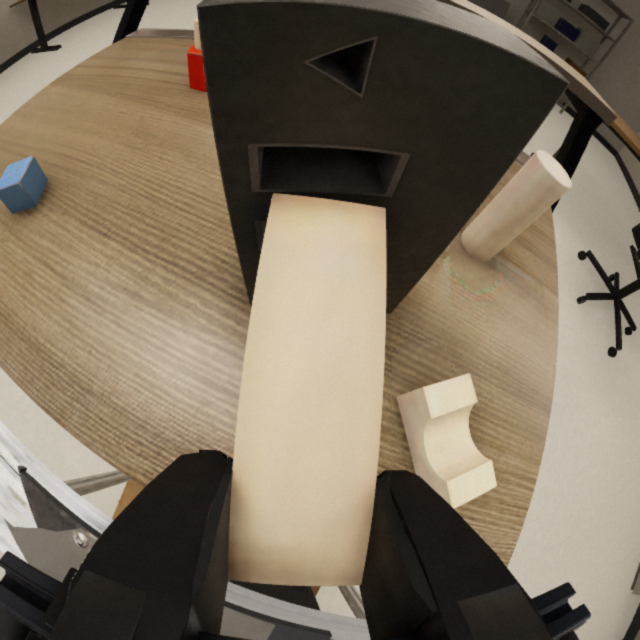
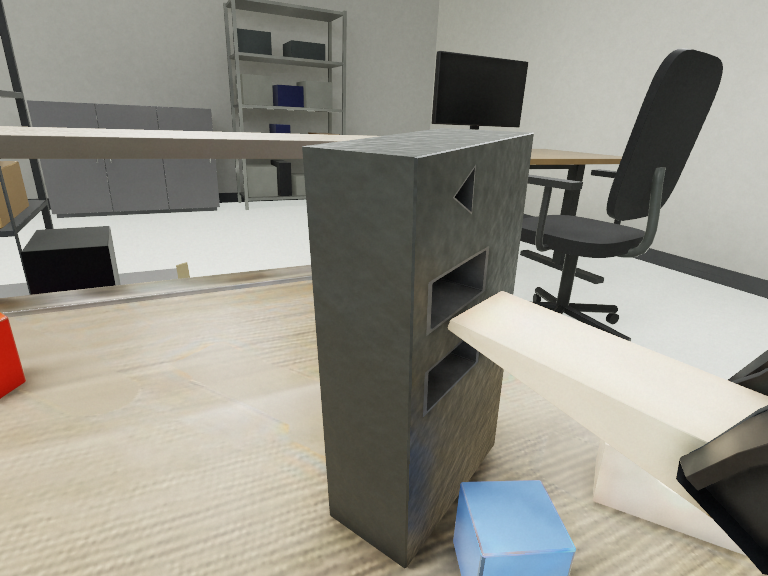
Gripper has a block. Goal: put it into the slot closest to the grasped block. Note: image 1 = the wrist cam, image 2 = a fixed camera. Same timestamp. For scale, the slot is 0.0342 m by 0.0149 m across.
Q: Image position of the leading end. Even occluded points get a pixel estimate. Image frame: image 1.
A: [329, 200]

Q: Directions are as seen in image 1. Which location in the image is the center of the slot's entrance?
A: [327, 170]

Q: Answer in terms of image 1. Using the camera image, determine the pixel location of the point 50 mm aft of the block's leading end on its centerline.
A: [309, 406]

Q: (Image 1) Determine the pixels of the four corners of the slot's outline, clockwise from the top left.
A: [257, 146], [401, 155], [385, 194], [259, 189]

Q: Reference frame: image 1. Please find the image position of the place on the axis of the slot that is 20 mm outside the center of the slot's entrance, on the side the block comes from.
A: [334, 233]

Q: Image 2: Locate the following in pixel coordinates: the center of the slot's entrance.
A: [460, 287]

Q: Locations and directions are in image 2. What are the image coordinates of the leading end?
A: [475, 307]

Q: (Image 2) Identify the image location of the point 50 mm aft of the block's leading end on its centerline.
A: [643, 397]

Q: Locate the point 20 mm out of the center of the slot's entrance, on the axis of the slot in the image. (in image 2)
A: [523, 304]

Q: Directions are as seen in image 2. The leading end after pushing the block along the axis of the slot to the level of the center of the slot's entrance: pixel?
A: [460, 303]

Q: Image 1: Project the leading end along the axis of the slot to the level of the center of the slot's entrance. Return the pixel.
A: [328, 186]

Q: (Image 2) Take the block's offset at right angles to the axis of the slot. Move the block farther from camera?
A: No

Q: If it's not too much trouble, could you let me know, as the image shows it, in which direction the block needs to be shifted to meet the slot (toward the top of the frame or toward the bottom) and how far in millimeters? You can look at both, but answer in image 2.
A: Toward the top of the frame, 5 mm

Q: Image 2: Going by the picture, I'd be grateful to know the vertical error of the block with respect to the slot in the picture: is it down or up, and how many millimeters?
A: Down, 5 mm

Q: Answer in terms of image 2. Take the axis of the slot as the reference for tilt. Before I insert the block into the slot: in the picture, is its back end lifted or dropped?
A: Dropped

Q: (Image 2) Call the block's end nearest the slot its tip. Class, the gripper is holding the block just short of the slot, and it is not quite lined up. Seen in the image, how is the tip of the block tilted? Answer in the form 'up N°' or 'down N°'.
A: up 11°

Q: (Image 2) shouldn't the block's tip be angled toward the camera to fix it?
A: yes

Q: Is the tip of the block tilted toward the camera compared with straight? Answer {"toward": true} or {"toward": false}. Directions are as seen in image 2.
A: {"toward": false}

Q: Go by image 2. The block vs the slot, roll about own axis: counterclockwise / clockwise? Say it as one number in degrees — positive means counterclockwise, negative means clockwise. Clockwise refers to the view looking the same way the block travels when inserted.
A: -1

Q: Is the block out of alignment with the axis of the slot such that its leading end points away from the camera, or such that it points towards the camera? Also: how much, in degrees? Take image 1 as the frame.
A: towards, 7°

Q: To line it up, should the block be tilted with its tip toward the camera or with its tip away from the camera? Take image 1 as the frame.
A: Tilt it 7° with its tip away from the camera.

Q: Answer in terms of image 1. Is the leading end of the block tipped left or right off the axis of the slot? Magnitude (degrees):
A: right, 9°
